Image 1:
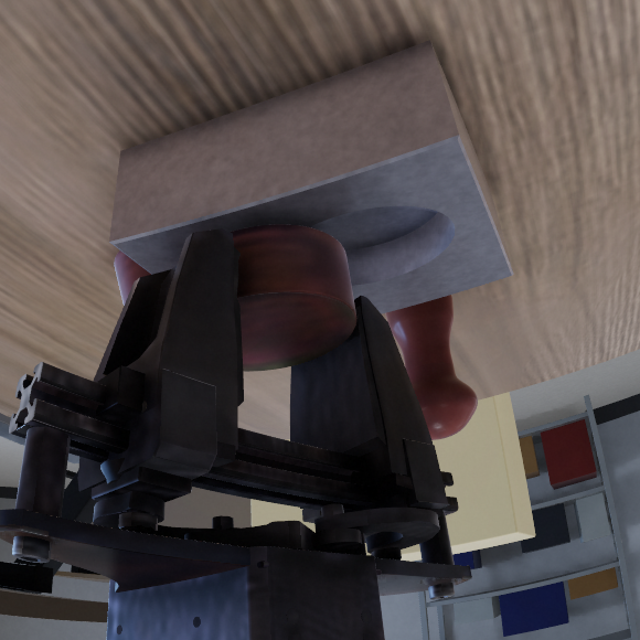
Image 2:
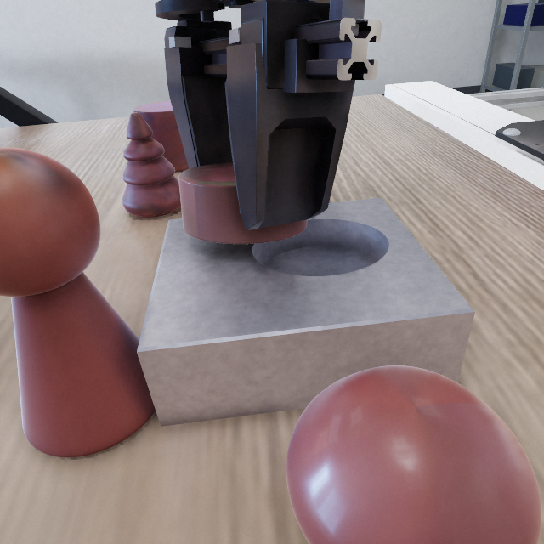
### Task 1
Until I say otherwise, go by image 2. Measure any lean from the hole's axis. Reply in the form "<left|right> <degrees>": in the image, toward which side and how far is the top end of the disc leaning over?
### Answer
right 3

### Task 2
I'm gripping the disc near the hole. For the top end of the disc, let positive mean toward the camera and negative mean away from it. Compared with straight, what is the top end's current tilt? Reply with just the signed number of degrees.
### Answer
-7

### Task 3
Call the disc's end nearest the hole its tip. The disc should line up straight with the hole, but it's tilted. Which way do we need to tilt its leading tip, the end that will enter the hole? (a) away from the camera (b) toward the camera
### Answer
a

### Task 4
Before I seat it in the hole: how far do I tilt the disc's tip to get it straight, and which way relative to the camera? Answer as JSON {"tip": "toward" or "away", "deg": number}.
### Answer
{"tip": "away", "deg": 7}

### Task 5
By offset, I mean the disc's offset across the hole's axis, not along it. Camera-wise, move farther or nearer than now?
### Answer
Nearer

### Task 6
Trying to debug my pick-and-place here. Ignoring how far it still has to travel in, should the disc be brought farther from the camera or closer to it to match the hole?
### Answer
Closer

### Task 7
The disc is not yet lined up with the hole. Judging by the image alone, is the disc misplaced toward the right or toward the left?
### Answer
Toward the left

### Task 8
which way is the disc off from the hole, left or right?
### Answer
left
